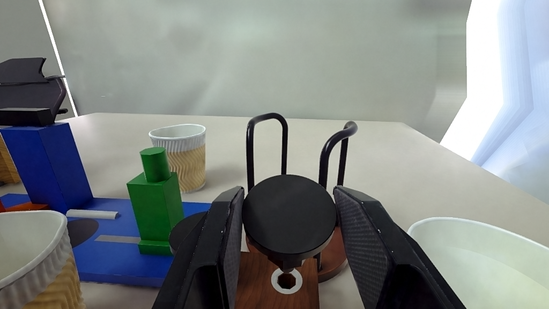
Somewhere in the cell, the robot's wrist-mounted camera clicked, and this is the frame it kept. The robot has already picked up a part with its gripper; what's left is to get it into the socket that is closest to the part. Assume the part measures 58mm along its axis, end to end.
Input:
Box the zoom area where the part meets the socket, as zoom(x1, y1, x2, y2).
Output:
zoom(180, 159, 330, 309)
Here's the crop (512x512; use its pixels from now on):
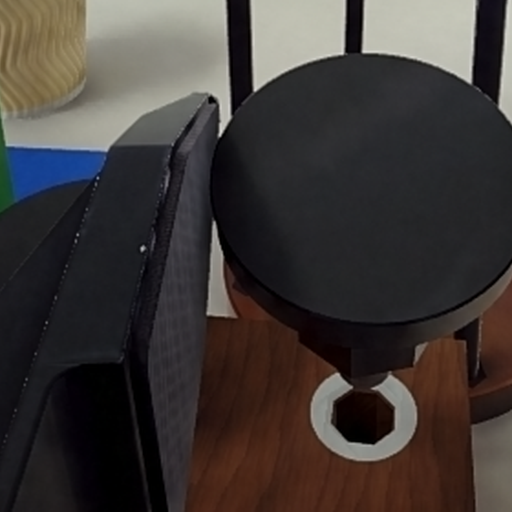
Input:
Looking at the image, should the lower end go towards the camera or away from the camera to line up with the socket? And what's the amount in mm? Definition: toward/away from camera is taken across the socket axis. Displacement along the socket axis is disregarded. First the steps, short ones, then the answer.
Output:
Lower end at [363, 368], socket at [363, 411]
Gap along the axis ≈ 17.4 mm
Pushed straight in, it lands at [361, 440]
Its miss has a component of 29.4 px towards the camera
Scale that way ≈ 4.8 px/mm
Offset = 29.4 / 4.8 = 6.1 mm
Final answer: 6.1 mm away
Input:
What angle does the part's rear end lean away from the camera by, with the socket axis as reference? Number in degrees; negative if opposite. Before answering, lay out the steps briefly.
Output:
If it were straight, the part would be seen about 43° from end-on
It's seen about 23° from end-on
Its rear end leans 43 - 23 = 20° towards the camera, so its lower end points away from the camera
Final answer: -20
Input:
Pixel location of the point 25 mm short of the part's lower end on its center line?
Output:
[365, 297]
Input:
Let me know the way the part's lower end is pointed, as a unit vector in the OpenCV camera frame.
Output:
[0.02, 0.76, 0.65]
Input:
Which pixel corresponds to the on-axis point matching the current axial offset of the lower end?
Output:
[365, 340]
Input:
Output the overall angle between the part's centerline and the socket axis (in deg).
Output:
20
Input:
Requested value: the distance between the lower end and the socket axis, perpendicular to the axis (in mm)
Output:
6.1
